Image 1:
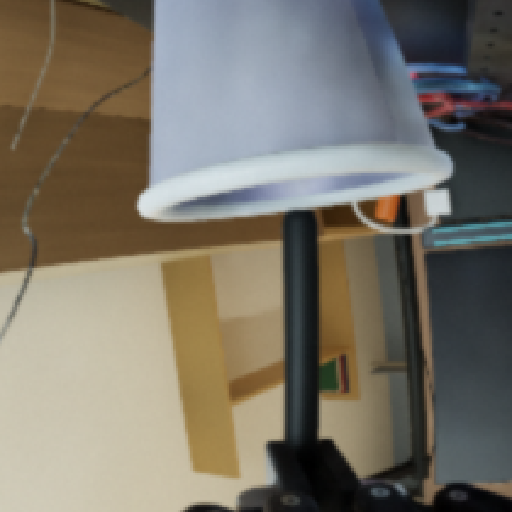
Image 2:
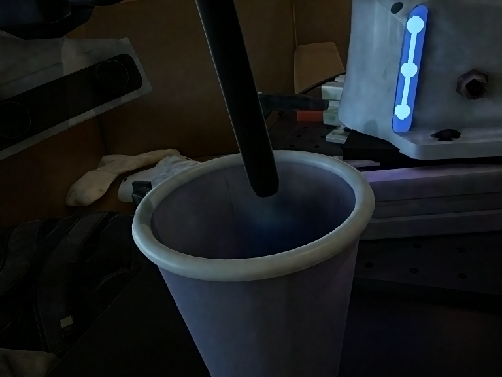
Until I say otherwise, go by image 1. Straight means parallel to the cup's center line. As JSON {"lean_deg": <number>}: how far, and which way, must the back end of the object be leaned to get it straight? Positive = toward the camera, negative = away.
{"lean_deg": -4}
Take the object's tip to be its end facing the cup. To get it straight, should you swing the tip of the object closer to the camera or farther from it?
closer
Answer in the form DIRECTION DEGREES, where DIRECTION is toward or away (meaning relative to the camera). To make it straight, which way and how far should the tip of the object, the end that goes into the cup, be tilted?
toward 4
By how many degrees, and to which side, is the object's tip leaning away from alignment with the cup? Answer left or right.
6 degrees, right
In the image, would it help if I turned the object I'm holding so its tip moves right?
No
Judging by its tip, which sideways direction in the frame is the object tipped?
Right
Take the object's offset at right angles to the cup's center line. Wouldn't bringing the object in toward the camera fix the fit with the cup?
Yes
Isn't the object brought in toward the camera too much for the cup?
No
